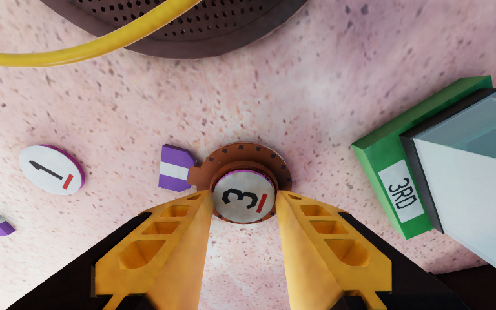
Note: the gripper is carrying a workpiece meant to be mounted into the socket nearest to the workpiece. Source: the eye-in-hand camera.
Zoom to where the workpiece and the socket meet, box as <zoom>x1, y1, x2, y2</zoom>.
<zoom>170, 130, 300, 260</zoom>
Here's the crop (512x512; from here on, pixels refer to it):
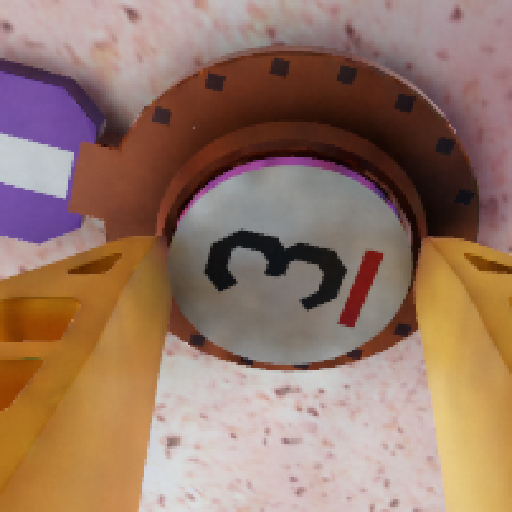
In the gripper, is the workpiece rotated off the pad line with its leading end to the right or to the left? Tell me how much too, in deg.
Can't tell exactly from this view: probably between 16.0° left and 13.0° right. I'd look again from closer, or from another side.
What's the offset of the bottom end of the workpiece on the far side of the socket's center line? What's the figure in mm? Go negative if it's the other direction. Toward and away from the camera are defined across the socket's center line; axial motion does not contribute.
-2.8
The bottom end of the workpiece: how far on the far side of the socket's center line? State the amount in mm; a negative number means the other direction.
-2.8
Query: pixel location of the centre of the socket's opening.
[291, 256]
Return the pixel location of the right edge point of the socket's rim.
[410, 258]
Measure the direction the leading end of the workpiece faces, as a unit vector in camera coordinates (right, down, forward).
[-0.02, -0.37, 0.93]
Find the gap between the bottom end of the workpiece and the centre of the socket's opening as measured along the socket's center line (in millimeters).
4.9 mm
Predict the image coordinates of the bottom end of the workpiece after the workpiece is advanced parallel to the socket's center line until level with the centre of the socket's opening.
[291, 243]
